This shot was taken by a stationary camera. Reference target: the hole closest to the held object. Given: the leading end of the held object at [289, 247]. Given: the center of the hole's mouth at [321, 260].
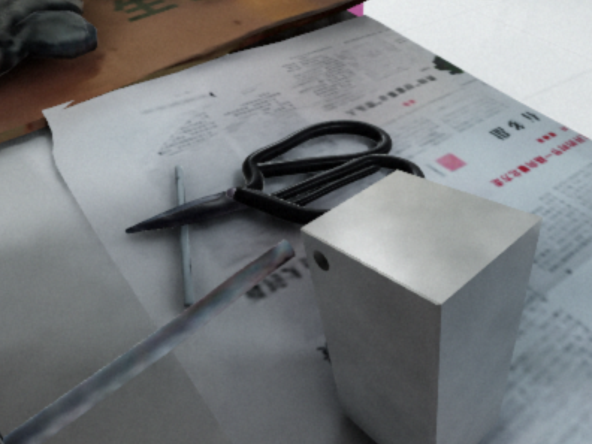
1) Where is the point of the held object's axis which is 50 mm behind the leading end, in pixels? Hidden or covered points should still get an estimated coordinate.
[95, 392]

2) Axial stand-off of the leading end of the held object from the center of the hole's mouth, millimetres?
5.7 mm

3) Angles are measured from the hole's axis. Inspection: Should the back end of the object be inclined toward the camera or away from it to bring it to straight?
The back end should be inclined 3.4° toward the camera.

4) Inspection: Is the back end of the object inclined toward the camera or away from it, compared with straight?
The back end is inclined 3.4° away from the camera.

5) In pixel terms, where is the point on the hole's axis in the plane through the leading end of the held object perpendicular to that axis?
[303, 272]

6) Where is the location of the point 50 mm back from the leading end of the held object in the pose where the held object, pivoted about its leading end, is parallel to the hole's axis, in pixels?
[80, 377]

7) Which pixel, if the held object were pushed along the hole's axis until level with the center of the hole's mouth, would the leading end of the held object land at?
[308, 236]

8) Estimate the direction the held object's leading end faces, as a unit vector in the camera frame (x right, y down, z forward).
[0.72, -0.59, 0.35]

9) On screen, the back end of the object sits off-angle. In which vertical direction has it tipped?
Down

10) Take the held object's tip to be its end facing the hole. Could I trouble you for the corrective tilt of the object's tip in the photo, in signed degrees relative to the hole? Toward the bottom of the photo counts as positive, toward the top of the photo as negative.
+4.5°

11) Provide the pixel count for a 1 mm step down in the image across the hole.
4.1
